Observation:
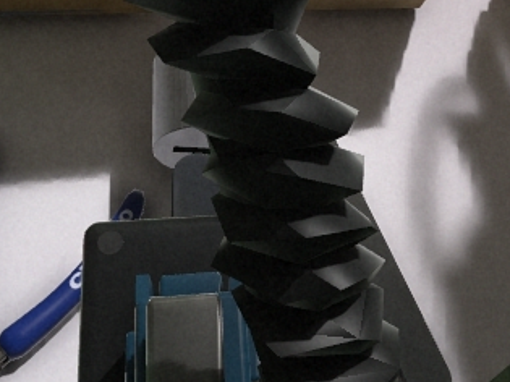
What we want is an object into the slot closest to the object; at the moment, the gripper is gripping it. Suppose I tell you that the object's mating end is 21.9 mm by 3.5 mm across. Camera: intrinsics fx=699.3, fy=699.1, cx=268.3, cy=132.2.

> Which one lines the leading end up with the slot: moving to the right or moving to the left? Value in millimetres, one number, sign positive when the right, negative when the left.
0.6
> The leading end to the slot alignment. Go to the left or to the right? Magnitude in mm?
Right, 0.6 mm
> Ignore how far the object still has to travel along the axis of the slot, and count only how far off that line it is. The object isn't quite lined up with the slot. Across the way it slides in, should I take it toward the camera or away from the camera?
away
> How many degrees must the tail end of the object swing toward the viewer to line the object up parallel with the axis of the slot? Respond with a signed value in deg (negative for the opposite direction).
-8
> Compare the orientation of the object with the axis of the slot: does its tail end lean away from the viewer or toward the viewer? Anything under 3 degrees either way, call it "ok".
Toward
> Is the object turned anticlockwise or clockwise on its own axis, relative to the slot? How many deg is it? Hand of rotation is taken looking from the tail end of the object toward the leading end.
Clockwise, 3 degrees
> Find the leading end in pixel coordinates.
(201, 155)
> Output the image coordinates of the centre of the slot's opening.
(202, 150)
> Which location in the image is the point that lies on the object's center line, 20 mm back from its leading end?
(202, 200)
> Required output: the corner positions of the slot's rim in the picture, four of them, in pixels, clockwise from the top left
(173, 146), (232, 149), (229, 155), (172, 151)
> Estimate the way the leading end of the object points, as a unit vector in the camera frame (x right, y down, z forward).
[-0.08, -0.79, 0.61]
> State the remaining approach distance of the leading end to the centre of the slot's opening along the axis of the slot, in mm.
8.0 mm
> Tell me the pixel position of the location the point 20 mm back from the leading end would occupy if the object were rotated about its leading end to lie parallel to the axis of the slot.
(202, 204)
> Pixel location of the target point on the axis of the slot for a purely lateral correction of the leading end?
(202, 168)
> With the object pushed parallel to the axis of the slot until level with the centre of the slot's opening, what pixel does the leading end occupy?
(200, 137)
